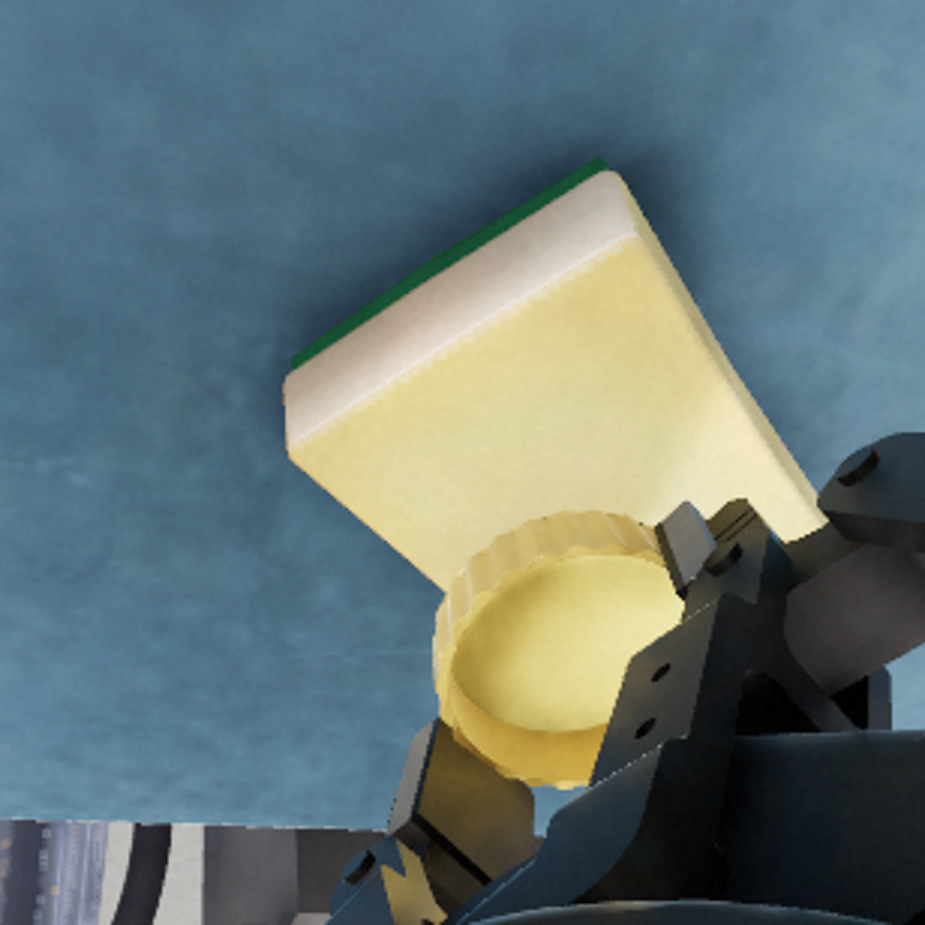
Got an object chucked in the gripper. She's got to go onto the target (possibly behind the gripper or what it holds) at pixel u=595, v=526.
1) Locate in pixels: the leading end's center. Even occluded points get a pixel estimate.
(569, 629)
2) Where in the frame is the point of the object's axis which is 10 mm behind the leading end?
(582, 663)
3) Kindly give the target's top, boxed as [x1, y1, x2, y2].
[264, 229, 853, 711]
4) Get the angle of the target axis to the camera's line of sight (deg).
48
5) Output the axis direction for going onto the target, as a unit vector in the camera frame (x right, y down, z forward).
[-0.18, -0.80, 0.57]
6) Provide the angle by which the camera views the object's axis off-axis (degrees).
35
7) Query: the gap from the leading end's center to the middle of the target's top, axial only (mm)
29.9
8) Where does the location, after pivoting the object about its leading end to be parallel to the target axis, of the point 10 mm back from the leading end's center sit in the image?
(580, 677)
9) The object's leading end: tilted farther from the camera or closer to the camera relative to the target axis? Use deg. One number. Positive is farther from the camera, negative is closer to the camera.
18
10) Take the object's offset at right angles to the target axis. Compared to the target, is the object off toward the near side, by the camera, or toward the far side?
Toward the near side, 9.6 mm.
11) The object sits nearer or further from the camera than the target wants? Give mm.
Nearer, 9.6 mm.
